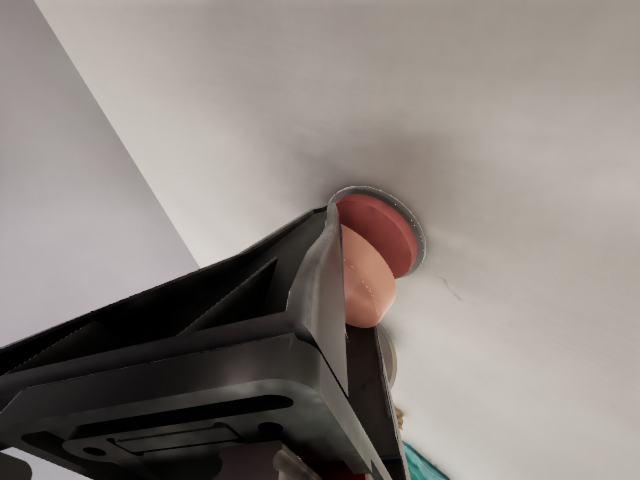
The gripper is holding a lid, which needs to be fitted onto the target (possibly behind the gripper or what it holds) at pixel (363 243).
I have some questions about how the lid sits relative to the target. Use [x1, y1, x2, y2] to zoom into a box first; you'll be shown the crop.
[260, 190, 430, 360]
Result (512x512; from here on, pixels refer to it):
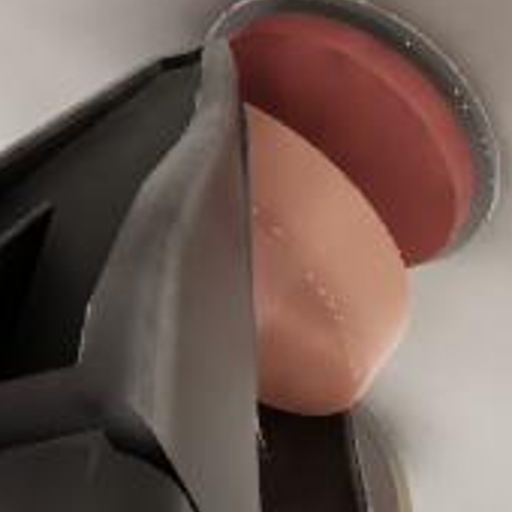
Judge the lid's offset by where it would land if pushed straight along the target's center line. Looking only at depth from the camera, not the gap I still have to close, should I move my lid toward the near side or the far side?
Toward the near side.
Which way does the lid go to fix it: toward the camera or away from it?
Toward the camera, 7 mm.
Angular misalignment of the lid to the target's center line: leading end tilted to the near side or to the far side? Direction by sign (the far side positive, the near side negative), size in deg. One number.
-1
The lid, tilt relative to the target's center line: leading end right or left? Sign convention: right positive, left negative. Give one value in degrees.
1
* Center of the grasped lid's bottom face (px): (251, 230)
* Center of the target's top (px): (312, 161)
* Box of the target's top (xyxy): [193, 32, 457, 273]
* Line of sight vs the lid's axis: 60°
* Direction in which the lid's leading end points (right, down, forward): [0.62, -0.60, 0.51]
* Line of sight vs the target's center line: 53°
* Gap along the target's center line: 13 mm
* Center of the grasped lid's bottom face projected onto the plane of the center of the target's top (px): (295, 180)
